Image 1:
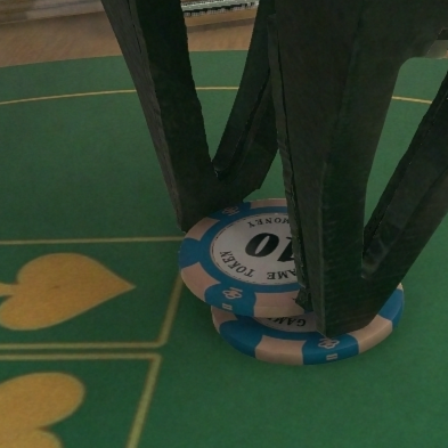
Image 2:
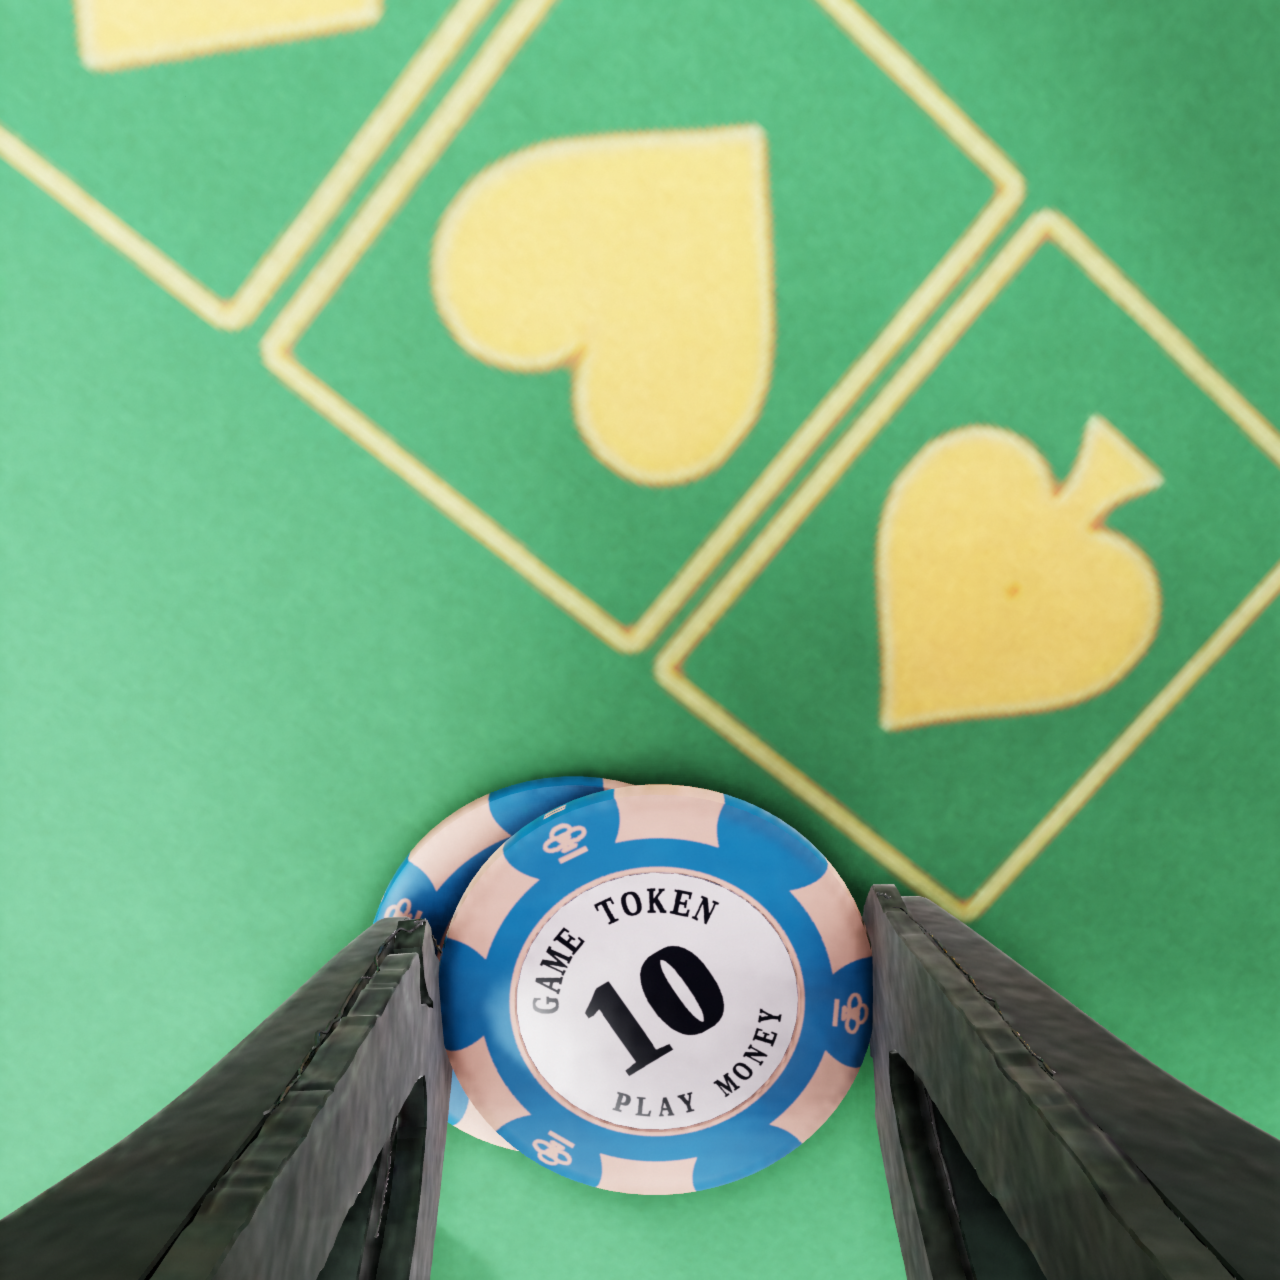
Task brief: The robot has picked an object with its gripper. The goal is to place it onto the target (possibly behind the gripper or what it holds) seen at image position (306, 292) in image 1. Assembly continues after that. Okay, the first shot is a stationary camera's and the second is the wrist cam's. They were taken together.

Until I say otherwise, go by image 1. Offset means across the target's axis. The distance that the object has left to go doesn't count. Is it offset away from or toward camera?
Away
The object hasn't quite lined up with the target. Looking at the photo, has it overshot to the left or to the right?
It has overshot to the left.
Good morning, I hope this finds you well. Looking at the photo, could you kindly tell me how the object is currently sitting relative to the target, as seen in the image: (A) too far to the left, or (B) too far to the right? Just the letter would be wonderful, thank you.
A
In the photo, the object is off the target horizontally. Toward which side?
The left side
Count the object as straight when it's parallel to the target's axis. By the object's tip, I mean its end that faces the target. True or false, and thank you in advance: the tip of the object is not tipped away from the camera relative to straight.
False
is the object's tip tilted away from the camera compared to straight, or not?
yes
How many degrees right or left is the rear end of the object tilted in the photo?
2° right.
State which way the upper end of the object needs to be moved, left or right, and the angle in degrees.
Left, 2 degrees
